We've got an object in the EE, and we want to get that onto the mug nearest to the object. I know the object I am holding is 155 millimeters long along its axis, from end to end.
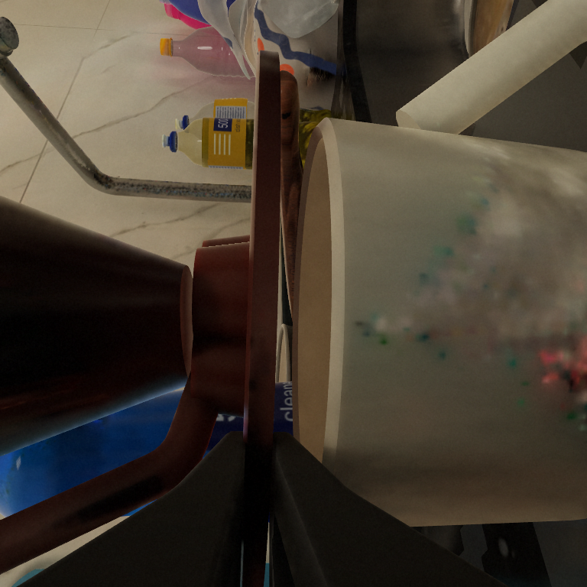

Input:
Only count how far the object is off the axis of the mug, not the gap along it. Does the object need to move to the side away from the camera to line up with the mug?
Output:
No
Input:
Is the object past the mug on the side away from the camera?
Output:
Yes
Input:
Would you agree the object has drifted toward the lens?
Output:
No
